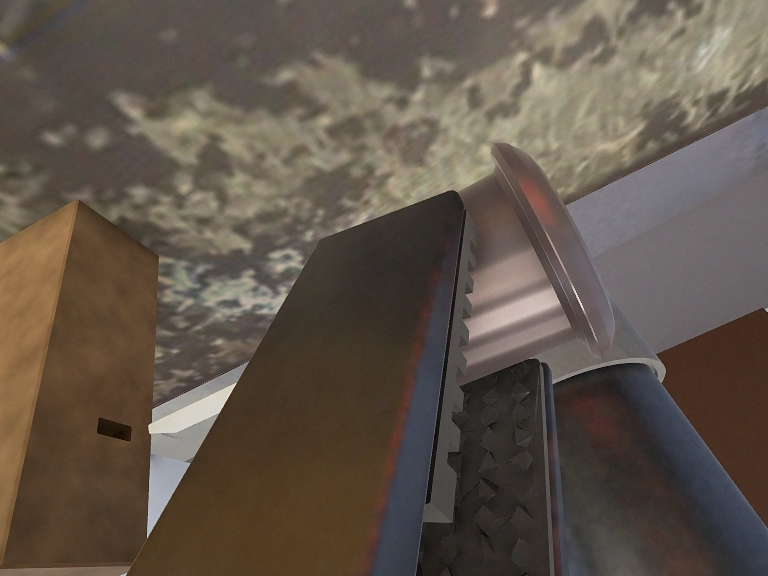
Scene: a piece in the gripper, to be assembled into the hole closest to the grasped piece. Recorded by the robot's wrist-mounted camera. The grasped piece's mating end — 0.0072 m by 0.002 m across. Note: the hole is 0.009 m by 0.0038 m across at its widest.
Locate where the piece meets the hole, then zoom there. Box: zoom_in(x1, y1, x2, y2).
zoom_in(40, 320, 280, 560)
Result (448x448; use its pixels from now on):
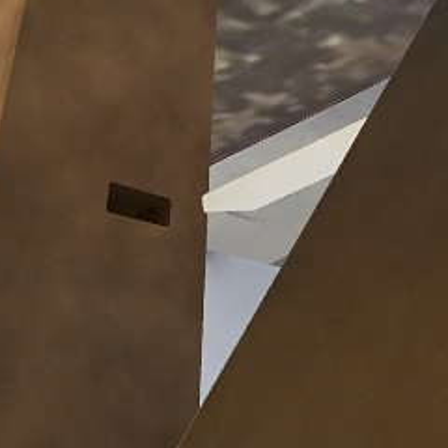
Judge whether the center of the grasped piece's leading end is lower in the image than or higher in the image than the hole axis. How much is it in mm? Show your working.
Leading end at (228, 203), hole at (140, 205)
Gap along the axis ≈ 11.3 mm
Pushed straight in, it lands at (151, 238)
Its miss has a component of 35.5 px toward the bottom of the picture
Scale that way ≈ 8.28 px/mm
Offset = 35.5 / 8.28 = 4.3 mm
So: 4.3 mm lower
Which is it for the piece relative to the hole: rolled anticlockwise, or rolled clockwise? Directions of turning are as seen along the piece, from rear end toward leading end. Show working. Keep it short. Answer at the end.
Across its leading end, its midline runs from (227, 194) to (229, 211)
Matched to the hole, that would run from (229, 195) to (227, 211)
So it's rolled about 12° anticlockwise
So: anticlockwise
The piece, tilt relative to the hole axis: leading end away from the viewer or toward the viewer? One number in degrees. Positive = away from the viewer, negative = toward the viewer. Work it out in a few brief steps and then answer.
If it were straight, the piece would be seen about 51° from end-on
It's seen about 42° from end-on
Its rear end leans 51 - 42 = 9° toward the viewer, so its leading end points away from the viewer
So: 9
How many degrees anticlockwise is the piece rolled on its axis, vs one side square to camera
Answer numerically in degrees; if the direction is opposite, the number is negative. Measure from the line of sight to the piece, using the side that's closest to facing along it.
-20
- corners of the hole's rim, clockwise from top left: (109, 181), (171, 198), (169, 227), (105, 211)
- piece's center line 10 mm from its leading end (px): (290, 174)
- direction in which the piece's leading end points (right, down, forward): [-0.86, 0.43, 0.29]
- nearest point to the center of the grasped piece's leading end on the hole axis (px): (216, 169)
